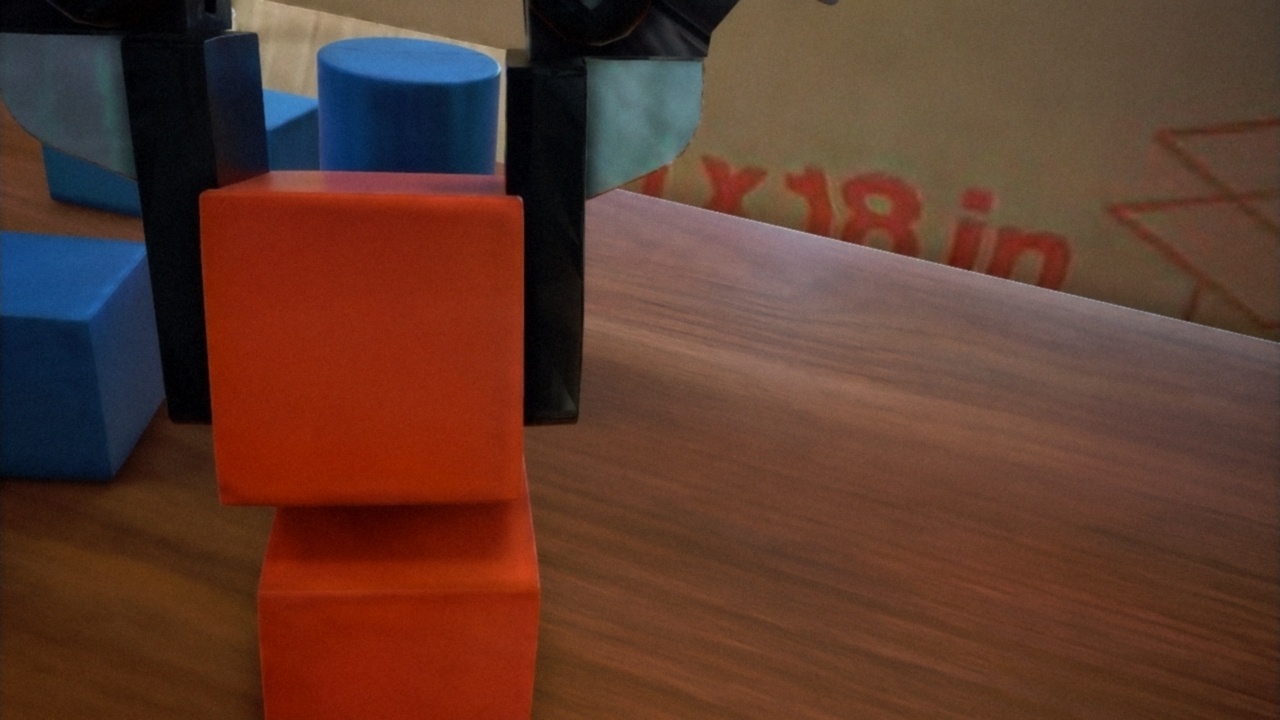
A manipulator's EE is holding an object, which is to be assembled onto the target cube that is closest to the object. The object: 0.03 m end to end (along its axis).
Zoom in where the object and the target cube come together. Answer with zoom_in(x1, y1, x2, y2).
zoom_in(60, 70, 710, 720)
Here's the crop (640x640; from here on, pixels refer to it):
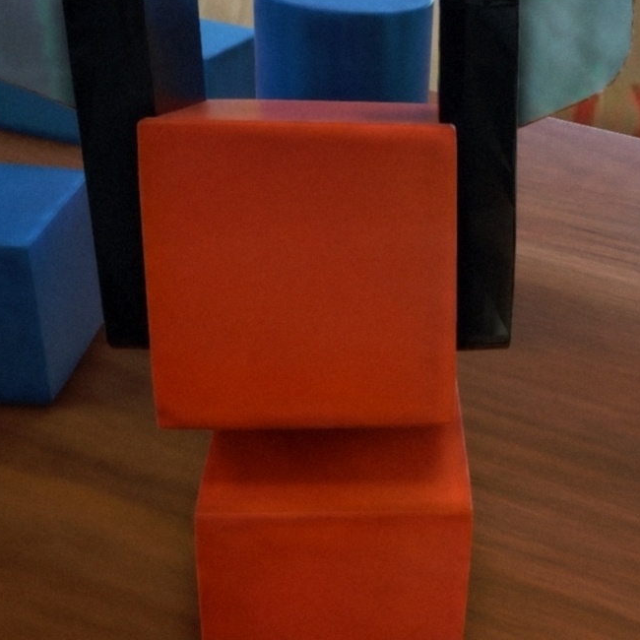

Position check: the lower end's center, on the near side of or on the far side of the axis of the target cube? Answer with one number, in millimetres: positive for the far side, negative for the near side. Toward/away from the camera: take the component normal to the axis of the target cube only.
-0.7

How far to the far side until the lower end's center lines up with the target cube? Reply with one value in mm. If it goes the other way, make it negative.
0.7

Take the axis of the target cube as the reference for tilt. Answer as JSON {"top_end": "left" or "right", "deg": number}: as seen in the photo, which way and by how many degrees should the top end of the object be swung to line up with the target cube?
{"top_end": "right", "deg": 2}

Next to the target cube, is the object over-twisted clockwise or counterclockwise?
clockwise

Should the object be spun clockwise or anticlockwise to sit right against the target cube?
anticlockwise

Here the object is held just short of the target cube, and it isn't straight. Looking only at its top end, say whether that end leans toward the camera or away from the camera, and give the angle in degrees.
Away from the camera, 16°
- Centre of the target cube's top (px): (341, 427)
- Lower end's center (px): (324, 382)
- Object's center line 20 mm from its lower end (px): (319, 206)
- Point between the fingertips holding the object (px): (324, 320)
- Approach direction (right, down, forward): [-0.12, 0.87, 0.48]
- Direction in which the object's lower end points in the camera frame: [-0.03, 0.97, 0.24]
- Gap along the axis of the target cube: 6.9 mm
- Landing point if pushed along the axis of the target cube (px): (324, 431)
